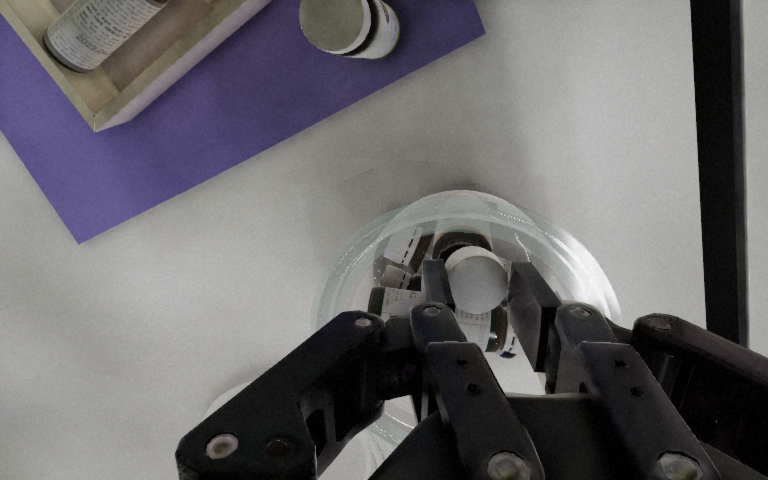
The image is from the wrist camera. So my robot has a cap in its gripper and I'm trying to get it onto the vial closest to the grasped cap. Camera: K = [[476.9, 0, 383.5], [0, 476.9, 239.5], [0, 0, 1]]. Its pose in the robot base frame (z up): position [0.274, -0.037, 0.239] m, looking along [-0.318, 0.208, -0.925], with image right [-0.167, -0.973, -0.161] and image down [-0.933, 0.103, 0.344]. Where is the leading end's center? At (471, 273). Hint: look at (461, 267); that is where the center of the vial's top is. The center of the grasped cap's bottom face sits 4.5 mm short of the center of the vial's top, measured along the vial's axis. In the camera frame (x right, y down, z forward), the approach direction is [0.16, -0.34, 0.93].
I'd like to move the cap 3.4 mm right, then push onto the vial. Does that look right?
No. That move goes the wrong way. Swing the cap's rear end 8° left and 6° to the far side, pivoting on its leading end. Move the cap 3.4 mm left. Then slide it straight on.
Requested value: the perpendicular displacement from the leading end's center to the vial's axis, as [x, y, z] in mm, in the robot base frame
[0.8, 3.3, 0.0]
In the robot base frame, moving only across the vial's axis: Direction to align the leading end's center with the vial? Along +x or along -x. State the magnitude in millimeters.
+x, 0.8 mm
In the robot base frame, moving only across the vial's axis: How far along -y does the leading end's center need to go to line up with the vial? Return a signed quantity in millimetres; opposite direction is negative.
-3.3
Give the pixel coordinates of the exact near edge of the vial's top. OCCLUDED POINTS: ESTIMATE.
(461, 244)
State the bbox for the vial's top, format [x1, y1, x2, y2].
[437, 244, 486, 288]
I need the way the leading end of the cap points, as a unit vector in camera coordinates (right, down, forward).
[0.02, -0.24, 0.97]
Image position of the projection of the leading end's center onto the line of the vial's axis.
(461, 271)
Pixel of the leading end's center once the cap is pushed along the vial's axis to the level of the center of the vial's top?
(471, 268)
